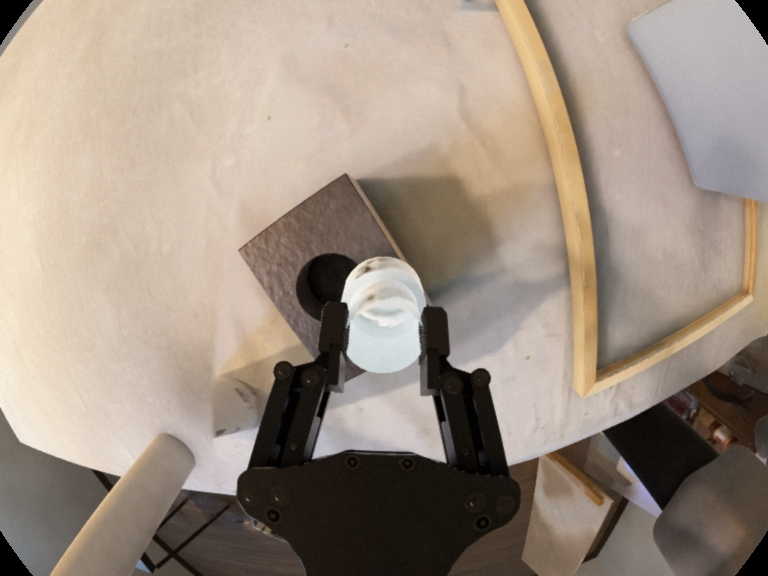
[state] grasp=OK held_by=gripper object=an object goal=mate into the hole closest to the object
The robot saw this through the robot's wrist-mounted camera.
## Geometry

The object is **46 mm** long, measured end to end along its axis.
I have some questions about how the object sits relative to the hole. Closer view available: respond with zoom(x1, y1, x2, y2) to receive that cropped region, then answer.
zoom(230, 130, 530, 430)
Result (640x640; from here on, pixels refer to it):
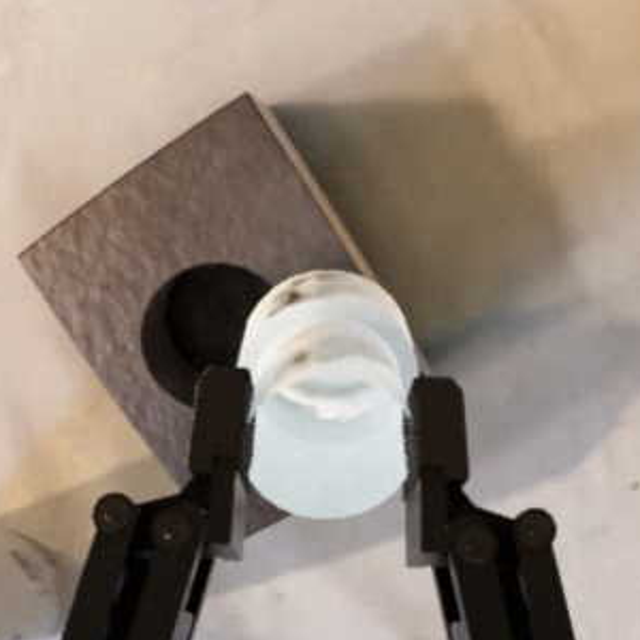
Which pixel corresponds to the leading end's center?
[326, 344]
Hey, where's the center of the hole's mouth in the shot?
[215, 339]
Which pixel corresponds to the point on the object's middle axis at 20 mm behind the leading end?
[326, 384]
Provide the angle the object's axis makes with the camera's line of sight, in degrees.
25
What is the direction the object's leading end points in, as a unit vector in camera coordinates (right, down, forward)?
[0.00, -0.41, 0.91]
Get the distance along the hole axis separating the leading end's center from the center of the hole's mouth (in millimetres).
10.5
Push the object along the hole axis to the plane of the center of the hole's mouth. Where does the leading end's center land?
[326, 332]
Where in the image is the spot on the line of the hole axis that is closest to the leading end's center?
[208, 352]
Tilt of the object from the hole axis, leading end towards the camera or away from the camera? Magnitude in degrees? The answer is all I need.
8° towards
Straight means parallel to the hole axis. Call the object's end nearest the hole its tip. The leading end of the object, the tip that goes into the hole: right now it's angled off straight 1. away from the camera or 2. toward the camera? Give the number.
2
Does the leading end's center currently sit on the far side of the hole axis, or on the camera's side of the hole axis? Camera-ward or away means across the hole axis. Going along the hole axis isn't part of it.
camera's side
